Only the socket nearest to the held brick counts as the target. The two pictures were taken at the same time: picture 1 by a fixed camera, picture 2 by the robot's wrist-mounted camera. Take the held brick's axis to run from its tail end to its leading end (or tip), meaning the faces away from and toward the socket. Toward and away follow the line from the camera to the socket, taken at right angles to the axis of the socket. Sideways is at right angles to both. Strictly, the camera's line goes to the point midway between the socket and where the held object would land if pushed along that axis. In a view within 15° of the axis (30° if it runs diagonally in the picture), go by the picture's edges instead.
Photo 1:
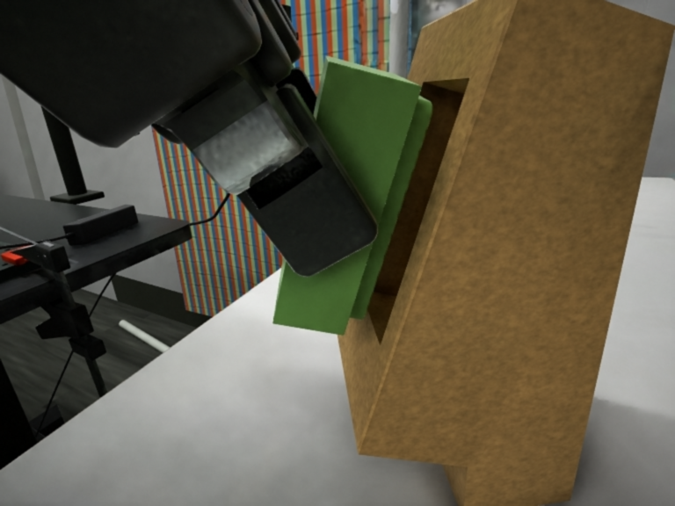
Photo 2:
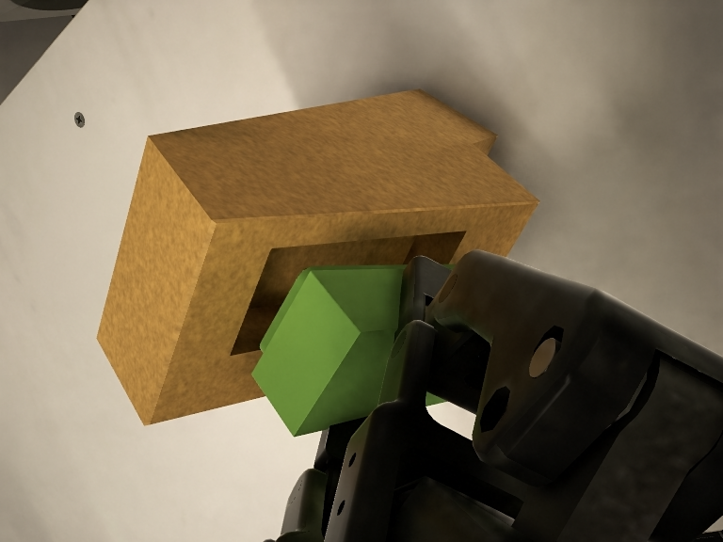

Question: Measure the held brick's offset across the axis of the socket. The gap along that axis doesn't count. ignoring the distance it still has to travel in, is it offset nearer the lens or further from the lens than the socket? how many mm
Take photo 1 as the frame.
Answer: further from the lens, 2 mm
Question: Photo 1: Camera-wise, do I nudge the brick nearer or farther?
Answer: nearer
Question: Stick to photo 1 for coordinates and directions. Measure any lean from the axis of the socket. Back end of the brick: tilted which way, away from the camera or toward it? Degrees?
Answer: Away from the camera, 2°
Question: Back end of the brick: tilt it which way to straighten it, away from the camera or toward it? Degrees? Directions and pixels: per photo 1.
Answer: Toward the camera, 2°
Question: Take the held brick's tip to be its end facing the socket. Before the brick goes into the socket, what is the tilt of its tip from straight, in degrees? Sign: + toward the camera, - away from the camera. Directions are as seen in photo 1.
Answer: +2°
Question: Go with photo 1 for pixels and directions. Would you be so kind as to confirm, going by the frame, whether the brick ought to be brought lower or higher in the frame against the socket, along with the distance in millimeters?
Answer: Higher, 1 mm
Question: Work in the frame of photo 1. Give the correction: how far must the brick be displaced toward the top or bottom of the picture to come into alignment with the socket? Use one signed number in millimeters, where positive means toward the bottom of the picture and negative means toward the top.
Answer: -1 mm
